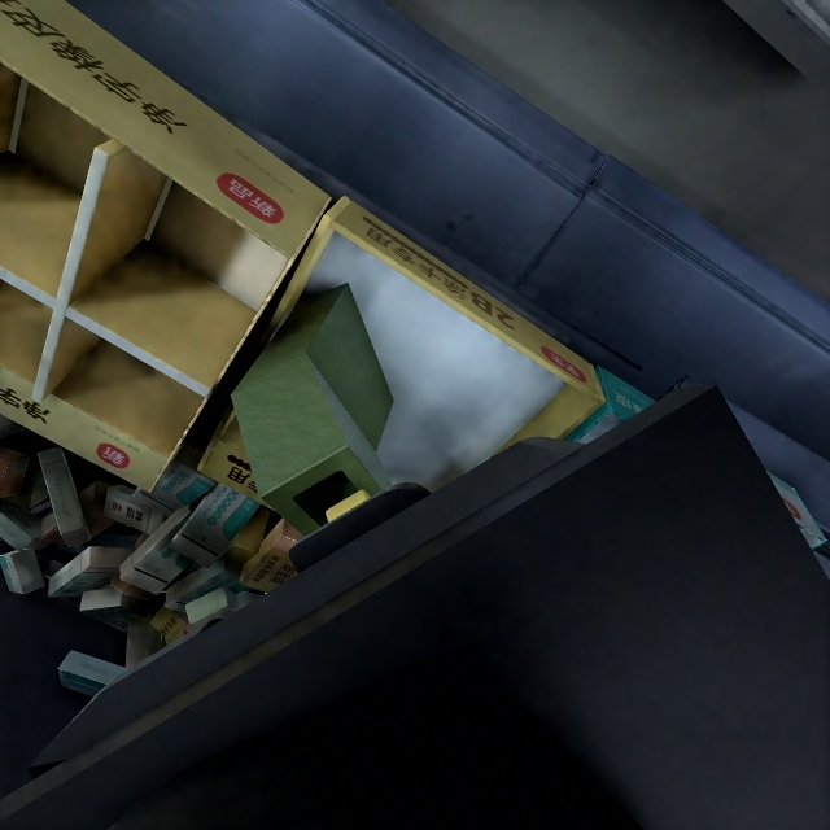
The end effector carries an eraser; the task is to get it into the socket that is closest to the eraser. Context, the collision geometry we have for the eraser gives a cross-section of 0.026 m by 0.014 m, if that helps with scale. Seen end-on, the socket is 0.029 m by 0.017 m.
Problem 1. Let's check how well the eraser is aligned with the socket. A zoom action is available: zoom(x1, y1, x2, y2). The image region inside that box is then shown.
zoom(240, 390, 460, 610)
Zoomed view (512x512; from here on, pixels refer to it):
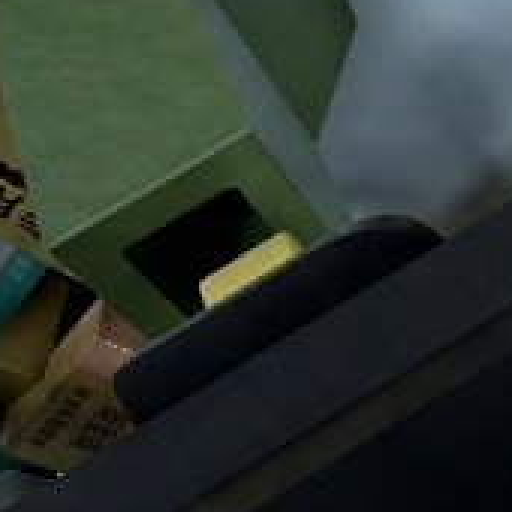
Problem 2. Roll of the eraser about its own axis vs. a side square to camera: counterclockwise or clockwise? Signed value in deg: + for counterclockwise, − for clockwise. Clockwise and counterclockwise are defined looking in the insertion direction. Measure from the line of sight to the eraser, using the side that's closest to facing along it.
11
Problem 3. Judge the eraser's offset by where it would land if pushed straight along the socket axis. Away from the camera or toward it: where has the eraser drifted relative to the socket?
Away from it
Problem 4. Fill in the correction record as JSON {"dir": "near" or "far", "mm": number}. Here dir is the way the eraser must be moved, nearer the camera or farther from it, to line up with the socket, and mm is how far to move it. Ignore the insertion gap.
{"dir": "near", "mm": 6}
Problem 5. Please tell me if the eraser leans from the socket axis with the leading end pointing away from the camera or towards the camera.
Away
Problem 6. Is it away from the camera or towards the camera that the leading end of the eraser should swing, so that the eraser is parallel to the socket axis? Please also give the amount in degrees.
Towards, 5°
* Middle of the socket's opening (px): x=225, y=270
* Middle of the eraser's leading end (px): x=281, y=303
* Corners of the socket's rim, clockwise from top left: x=118, y=251, x=234, y=183, x=319, y=287, x=217, y=347
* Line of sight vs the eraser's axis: 50°
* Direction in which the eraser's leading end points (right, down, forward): [-0.37, -0.58, 0.73]
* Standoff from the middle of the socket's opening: 4 mm
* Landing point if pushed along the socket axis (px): x=271, y=278
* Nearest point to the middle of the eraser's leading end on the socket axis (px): x=234, y=295
